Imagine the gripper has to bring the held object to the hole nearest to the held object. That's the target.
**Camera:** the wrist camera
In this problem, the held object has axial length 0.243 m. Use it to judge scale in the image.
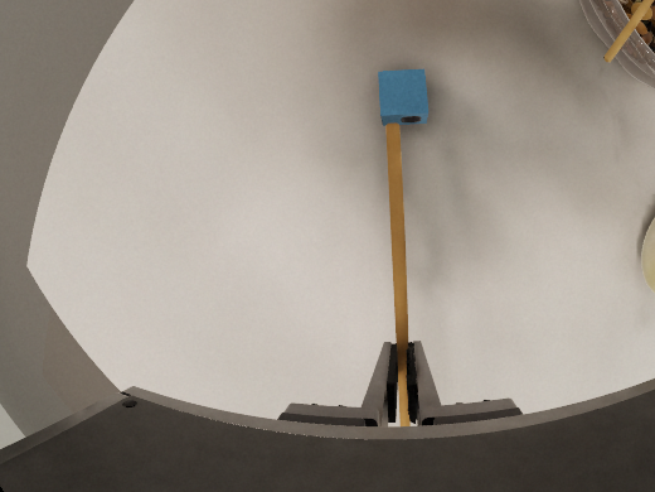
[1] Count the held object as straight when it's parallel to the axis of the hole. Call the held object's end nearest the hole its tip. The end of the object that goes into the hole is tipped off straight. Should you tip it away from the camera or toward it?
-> away
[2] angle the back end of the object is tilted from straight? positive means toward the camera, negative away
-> -3°
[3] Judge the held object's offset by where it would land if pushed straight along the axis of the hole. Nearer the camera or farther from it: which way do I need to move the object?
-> Farther from it.
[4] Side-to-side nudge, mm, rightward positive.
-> 9.5 mm
